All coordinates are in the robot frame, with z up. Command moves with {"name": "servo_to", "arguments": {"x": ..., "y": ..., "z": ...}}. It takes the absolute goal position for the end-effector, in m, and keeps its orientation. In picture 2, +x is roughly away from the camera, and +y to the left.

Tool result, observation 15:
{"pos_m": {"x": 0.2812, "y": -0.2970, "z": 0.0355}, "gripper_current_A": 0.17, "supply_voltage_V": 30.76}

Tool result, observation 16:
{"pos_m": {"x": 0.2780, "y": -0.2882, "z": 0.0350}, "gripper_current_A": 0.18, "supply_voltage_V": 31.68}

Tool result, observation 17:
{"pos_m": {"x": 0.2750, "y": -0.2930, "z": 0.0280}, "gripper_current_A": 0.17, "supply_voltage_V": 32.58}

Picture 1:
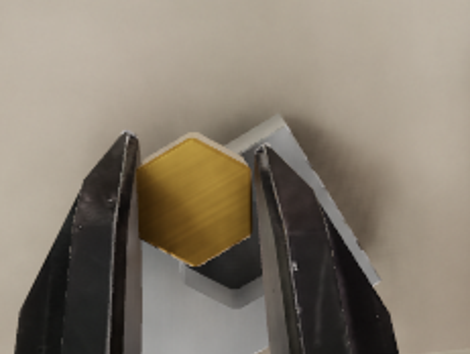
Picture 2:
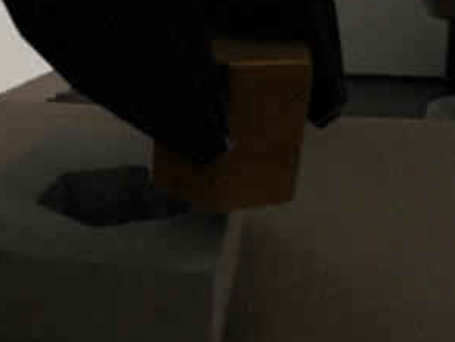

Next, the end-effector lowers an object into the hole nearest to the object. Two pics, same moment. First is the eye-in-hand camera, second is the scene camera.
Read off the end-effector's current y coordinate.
-0.2930
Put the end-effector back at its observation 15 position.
{"name": "servo_to", "arguments": {"x": 0.2812, "y": -0.2970, "z": 0.0355}}
